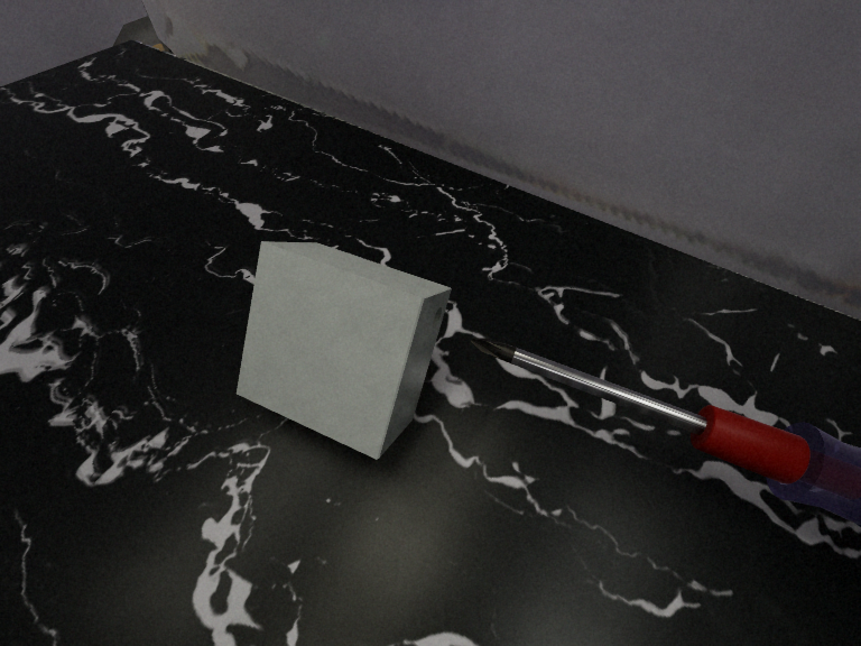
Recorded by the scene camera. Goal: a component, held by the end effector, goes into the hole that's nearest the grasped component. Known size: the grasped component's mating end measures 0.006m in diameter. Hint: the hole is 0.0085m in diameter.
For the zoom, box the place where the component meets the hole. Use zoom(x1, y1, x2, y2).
zoom(410, 270, 530, 390)
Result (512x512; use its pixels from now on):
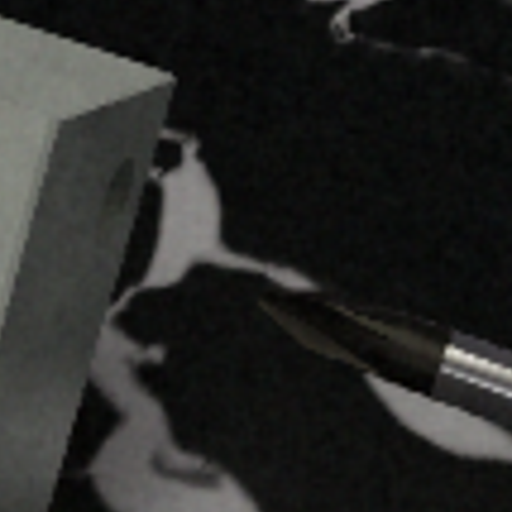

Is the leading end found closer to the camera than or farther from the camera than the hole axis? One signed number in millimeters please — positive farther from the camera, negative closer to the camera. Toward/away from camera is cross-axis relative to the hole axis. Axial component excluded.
+4.2

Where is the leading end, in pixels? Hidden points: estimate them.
(261, 296)

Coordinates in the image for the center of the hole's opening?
(114, 203)

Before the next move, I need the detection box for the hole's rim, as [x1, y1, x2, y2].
[94, 155, 134, 250]

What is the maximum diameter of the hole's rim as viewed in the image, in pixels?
100 px

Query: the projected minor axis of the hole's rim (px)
22 px

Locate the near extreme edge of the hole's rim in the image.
(104, 198)

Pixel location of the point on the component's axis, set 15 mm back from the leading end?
(431, 360)

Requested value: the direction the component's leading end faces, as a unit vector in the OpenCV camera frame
[-0.91, -0.34, 0.25]

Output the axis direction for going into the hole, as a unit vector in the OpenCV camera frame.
[-0.91, -0.33, 0.24]

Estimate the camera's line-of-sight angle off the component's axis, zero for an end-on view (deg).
82°

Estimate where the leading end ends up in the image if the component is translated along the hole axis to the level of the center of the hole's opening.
(112, 242)

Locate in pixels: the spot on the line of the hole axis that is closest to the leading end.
(268, 258)

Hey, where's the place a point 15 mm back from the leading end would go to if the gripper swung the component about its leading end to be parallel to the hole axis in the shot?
(431, 358)
